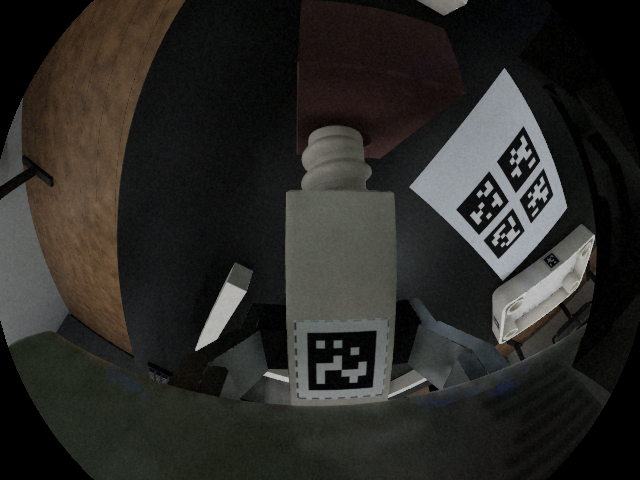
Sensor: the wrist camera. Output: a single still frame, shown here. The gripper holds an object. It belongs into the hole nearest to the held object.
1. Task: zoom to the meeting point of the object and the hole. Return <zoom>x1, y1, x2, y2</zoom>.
<zoom>110, 40, 480, 410</zoom>
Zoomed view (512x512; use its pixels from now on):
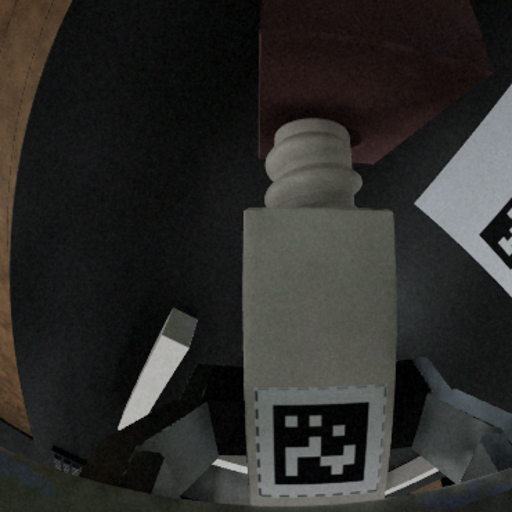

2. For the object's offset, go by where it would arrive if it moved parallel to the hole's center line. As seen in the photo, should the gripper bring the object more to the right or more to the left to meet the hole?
It should bring it more to the right.

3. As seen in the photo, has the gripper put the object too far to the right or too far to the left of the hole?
It has put it too far to the left.

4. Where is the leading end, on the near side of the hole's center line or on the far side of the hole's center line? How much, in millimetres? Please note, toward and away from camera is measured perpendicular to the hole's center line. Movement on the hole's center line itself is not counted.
12 mm to the near side

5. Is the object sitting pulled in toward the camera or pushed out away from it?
Pulled in toward the camera, 12 mm.

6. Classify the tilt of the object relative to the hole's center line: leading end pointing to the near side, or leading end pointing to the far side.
far side

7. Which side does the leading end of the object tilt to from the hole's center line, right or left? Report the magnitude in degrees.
1 degree left

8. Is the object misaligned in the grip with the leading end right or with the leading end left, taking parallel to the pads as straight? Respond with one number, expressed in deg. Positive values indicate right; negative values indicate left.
+1
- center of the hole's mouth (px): (322, 138)
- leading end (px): (312, 136)
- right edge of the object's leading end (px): (349, 136)
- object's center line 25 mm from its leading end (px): (314, 223)
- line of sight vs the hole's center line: 68 degrees
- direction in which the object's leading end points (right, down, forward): [-0.01, -1.00, 0.07]
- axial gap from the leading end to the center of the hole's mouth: 4 mm
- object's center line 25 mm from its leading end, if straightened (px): (313, 225)
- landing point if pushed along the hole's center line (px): (311, 123)
